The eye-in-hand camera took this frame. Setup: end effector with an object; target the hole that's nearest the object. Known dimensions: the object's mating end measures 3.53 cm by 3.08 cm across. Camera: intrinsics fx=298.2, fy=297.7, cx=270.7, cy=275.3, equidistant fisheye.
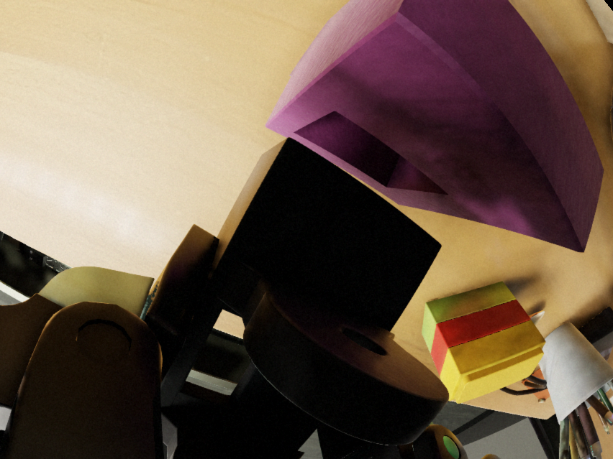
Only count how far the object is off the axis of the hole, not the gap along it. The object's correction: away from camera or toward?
Away from the camera.
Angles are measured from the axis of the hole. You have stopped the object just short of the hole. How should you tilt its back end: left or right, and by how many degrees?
Right, 3°
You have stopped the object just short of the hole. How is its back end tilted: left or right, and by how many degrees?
Left, 3°
